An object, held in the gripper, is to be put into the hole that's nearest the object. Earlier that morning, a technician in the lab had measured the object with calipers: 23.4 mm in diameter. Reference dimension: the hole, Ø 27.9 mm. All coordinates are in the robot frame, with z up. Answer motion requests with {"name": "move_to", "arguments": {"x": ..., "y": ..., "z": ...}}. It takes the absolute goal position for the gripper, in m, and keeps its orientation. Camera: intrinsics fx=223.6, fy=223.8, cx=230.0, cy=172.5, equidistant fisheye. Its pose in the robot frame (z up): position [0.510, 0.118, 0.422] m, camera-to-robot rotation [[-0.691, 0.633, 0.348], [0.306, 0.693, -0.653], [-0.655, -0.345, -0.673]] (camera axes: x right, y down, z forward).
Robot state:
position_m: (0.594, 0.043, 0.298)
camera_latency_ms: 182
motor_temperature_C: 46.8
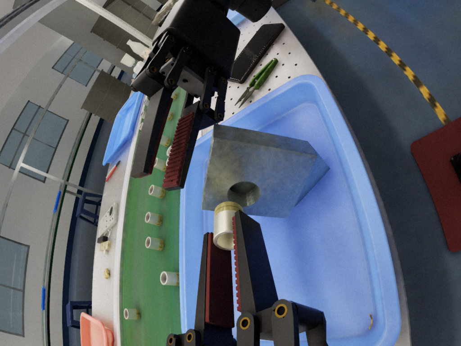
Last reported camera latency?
182 ms

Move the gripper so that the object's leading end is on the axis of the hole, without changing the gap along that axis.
{"name": "move_to", "arguments": {"x": 0.580, "y": 0.045, "z": 0.294}}

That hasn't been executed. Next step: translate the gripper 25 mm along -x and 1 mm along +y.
{"name": "move_to", "arguments": {"x": 0.569, "y": 0.044, "z": 0.298}}
